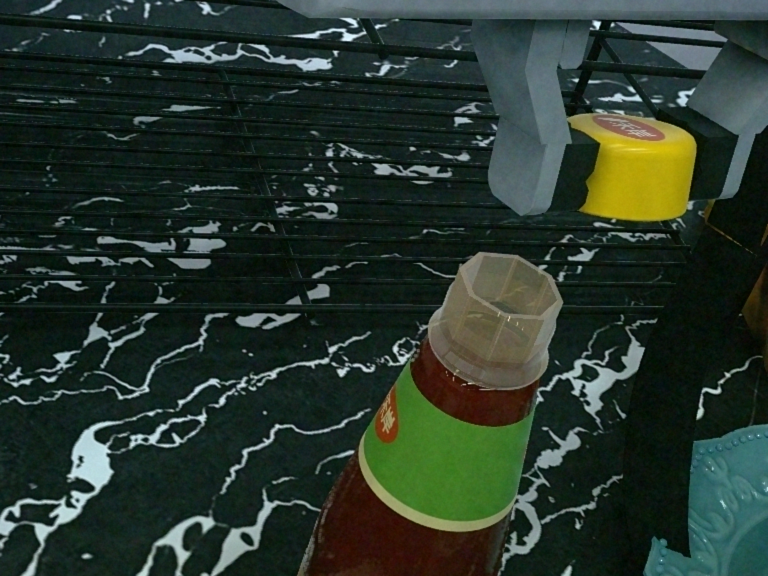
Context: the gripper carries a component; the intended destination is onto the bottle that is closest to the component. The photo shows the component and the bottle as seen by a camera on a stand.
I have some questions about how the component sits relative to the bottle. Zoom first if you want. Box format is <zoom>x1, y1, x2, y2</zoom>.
<zoom>338, 30, 768, 460</zoom>
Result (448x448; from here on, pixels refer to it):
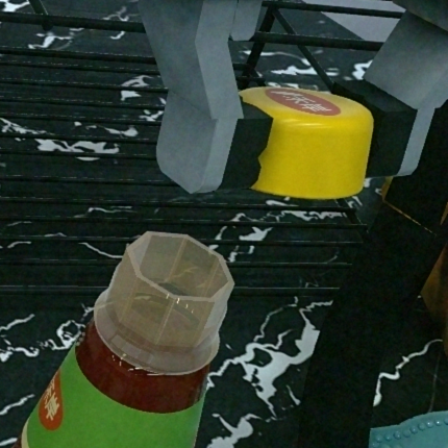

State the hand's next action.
Tilt the component's tail end 14° right and 15° to the near side, pivoting on its leading end. Shift the component 14.9 mm left and 6.5 mm to the near side. Then push it straight on.
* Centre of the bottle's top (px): (180, 265)
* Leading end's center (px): (290, 177)
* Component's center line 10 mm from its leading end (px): (297, 133)
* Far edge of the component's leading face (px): (300, 160)
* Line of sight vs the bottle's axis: 55°
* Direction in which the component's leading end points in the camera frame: [-0.09, 0.94, 0.34]
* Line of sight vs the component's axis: 75°
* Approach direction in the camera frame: [-0.25, 0.76, 0.60]
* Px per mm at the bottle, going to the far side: 2.5
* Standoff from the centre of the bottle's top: 28.1 mm
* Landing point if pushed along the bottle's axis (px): (247, 276)
